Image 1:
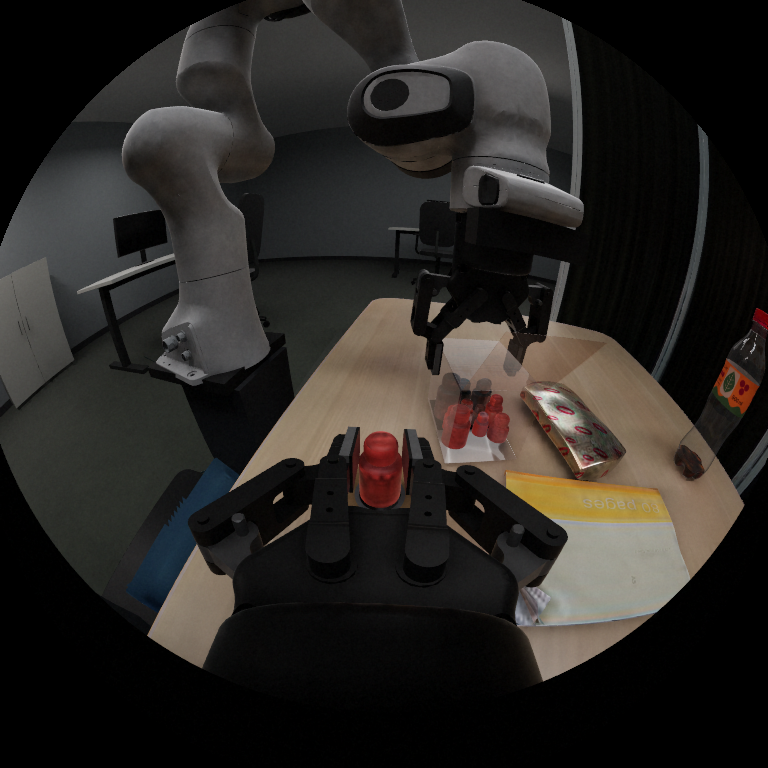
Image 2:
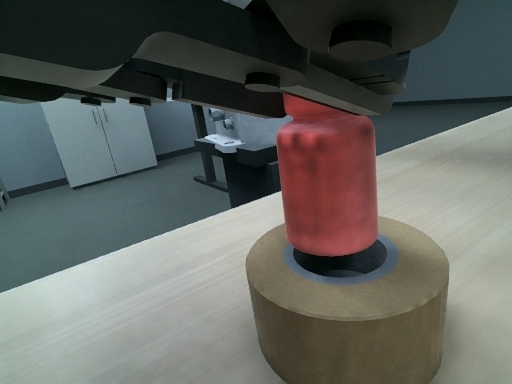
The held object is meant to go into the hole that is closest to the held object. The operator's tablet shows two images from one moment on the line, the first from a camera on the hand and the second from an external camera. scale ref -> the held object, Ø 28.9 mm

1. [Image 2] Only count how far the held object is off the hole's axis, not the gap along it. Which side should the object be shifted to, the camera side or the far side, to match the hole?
The far side, 2.9 mm.

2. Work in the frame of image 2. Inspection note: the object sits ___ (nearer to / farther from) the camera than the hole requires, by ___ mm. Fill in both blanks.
Nearer to, 2.9 mm

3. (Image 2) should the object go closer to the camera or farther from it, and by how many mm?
farther from the camera, 2.9 mm

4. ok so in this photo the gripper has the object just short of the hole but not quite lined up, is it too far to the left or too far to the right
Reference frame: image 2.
too far to the left

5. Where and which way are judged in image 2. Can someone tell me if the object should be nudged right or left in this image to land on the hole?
It should be nudged right.

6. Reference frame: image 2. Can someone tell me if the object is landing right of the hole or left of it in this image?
It's landing left of it.
